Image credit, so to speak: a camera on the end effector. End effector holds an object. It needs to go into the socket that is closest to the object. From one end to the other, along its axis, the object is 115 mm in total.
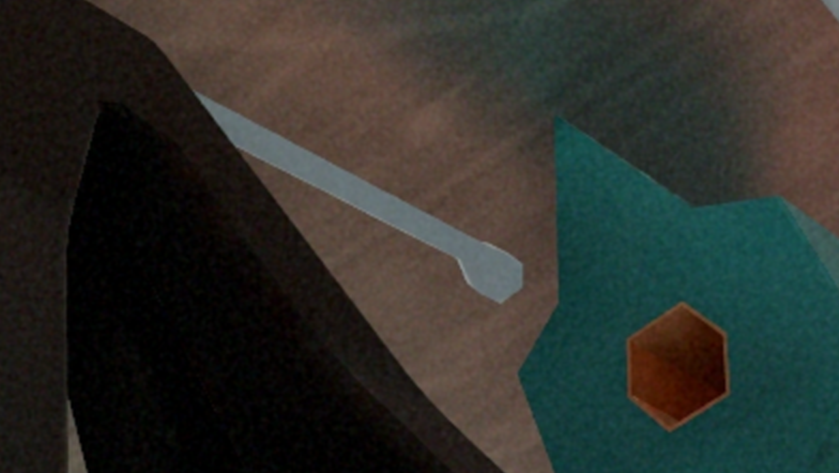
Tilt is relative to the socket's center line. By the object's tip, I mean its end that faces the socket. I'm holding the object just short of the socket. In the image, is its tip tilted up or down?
Up
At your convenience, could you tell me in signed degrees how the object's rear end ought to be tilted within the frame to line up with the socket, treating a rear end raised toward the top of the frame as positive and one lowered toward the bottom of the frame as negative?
+2°
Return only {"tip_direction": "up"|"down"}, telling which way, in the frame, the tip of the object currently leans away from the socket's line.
{"tip_direction": "up"}
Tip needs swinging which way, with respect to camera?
Toward the camera.
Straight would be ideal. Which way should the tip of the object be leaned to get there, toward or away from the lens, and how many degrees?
Toward the lens, 4°
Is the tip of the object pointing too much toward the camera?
No
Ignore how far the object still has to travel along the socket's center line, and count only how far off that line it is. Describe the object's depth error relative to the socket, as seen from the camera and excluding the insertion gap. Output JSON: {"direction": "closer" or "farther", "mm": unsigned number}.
{"direction": "farther", "mm": 16}
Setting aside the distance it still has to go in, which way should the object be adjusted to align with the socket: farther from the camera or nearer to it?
Nearer
